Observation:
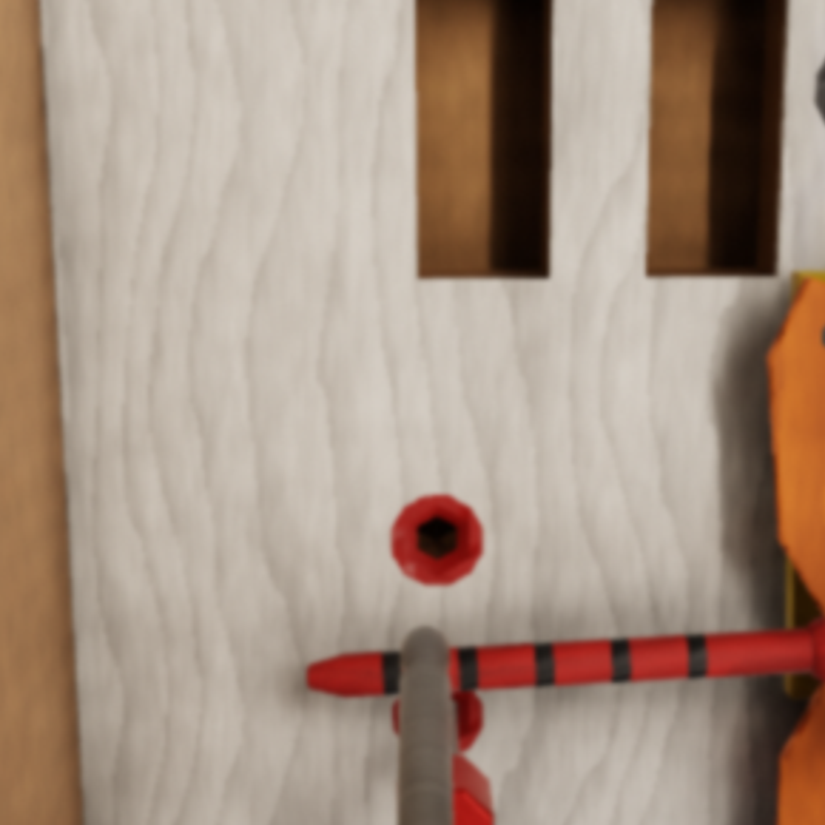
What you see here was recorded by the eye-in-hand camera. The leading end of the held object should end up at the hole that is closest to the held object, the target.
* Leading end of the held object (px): (425, 632)
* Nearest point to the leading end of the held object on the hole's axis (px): (448, 667)
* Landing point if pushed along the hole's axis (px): (419, 513)
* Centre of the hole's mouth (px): (437, 540)

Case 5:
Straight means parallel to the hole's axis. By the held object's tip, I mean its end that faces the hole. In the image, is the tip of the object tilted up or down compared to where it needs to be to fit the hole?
up

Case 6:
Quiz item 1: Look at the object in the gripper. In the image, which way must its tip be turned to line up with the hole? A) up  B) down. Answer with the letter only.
B

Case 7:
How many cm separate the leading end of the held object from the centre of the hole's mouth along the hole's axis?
Can't tell exactly from nearly end-on: roughly 4.70 to 6.90 cm. A look from the side would help.

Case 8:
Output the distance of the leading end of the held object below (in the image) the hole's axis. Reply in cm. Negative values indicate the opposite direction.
-0.30

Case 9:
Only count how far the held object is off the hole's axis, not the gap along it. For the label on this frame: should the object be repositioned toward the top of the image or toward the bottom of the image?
Bottom
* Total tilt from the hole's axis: 14 degrees
